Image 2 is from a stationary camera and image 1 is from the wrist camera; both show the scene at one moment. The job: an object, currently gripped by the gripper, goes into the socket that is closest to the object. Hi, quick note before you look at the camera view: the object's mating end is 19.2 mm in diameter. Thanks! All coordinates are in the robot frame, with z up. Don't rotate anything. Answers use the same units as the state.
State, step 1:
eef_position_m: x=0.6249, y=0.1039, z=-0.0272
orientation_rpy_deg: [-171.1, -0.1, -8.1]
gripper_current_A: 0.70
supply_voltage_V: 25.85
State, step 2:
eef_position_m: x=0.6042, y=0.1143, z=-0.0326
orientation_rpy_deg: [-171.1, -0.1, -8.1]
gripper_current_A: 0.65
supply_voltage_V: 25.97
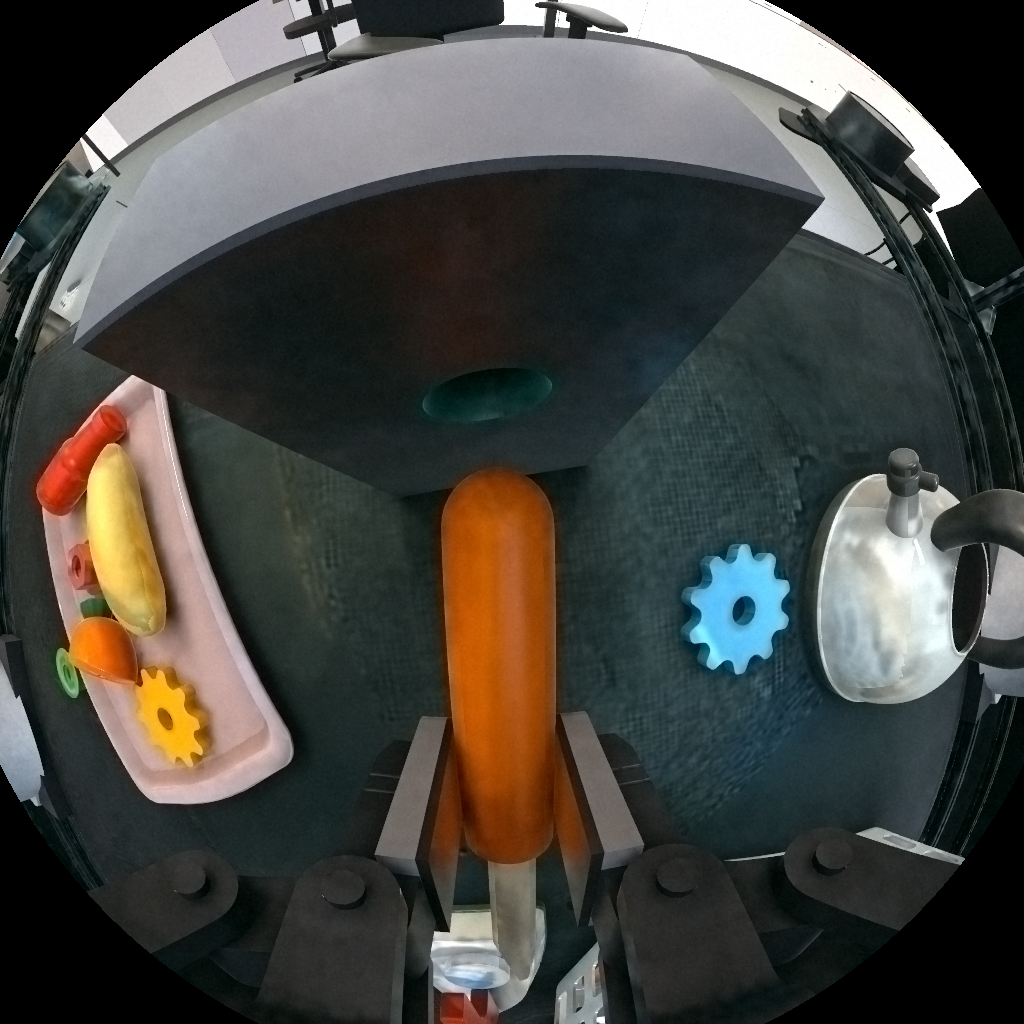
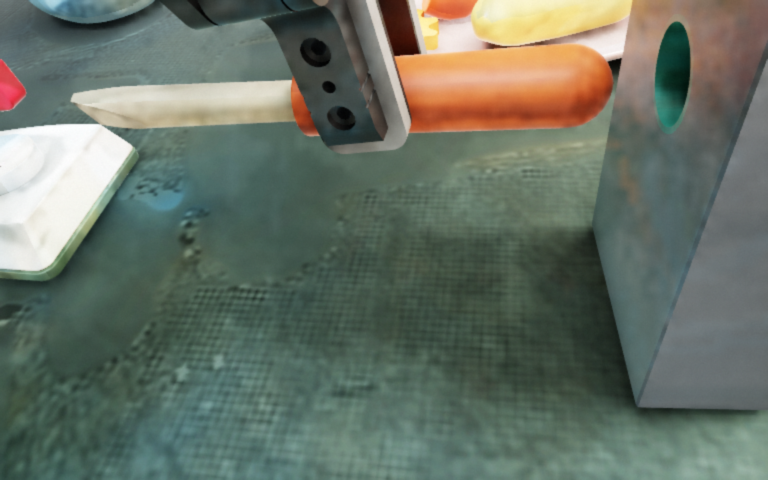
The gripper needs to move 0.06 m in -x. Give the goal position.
x=0.5442, y=0.1143, z=-0.0326
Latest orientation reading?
[-171.1, -0.1, -8.1]
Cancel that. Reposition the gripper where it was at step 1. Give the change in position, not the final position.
x=0.0207, y=-0.0104, z=0.0054
